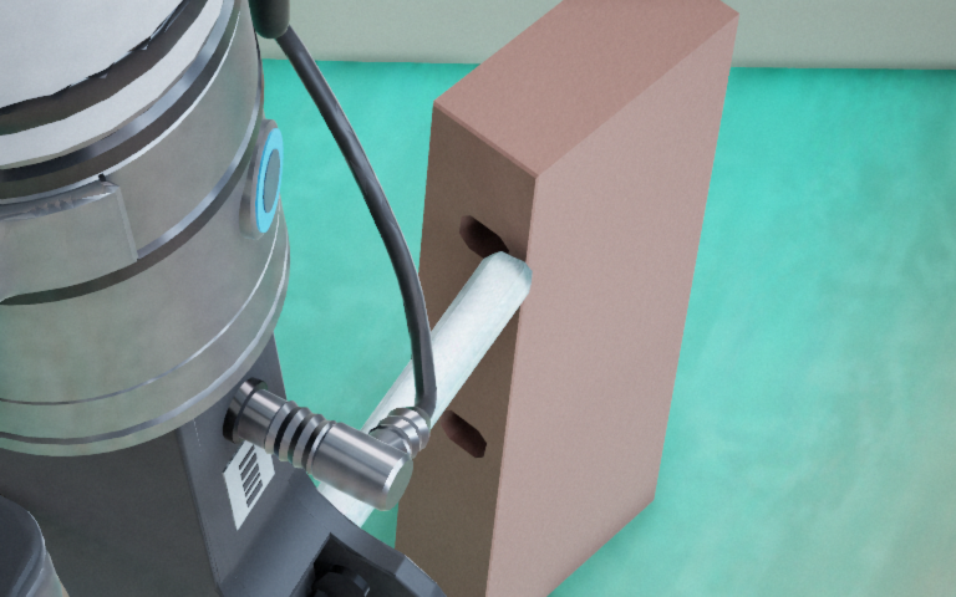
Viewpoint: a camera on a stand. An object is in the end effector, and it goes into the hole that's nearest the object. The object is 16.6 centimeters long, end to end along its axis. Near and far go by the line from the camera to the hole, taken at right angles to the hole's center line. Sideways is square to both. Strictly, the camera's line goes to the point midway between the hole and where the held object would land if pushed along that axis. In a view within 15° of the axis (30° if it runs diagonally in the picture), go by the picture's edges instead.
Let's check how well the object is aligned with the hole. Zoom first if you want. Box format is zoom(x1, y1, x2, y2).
zoom(340, 140, 670, 470)
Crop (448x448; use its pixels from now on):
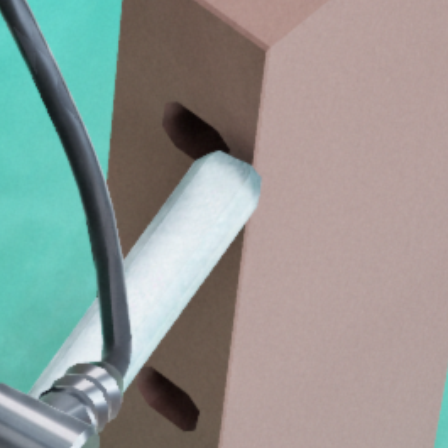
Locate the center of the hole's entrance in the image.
(195, 138)
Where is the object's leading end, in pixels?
(234, 174)
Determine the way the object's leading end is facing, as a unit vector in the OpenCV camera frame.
[0.49, -0.68, 0.55]
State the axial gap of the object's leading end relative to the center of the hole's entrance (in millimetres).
1.5 mm
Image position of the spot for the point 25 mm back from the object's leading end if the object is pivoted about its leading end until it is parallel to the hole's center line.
(109, 277)
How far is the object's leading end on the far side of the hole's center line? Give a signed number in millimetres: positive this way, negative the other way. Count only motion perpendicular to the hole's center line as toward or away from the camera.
-4.3
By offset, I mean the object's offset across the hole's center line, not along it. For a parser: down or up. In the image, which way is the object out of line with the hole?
down
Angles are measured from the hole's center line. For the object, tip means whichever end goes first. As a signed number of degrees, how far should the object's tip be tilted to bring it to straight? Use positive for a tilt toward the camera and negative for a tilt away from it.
+4°
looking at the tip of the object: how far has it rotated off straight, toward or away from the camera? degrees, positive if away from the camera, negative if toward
+4°
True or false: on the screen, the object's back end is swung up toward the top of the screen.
False
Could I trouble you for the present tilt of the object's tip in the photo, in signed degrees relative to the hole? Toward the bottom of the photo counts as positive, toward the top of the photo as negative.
-12°
